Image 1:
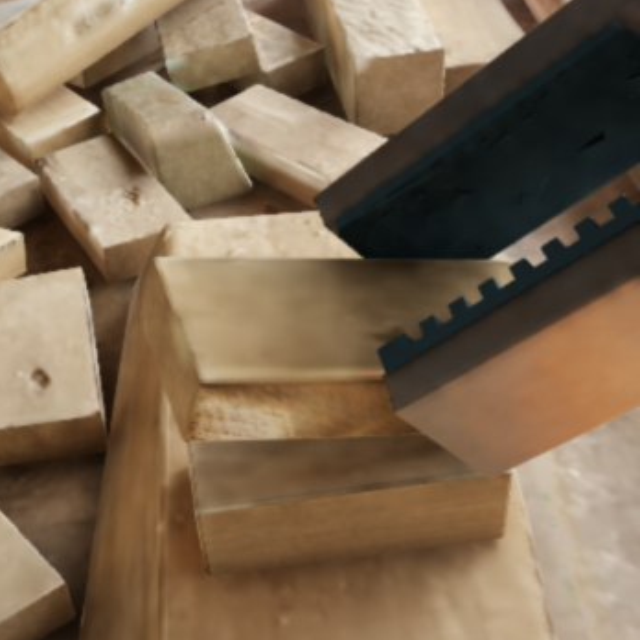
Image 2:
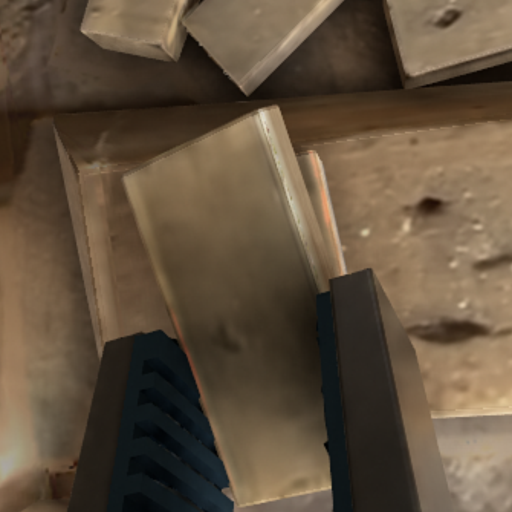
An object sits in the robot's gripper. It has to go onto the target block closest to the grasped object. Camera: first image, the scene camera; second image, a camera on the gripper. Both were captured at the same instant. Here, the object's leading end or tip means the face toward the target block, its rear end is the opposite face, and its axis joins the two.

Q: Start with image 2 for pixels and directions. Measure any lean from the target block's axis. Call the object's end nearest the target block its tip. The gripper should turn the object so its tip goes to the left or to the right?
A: So the tip goes to the left.
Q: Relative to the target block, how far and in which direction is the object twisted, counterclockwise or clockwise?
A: It's twisted 4° counterclockwise.
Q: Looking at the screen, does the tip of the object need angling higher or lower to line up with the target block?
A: Lower
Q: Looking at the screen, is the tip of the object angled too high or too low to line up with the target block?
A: Too high
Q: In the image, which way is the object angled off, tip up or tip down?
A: Tip up
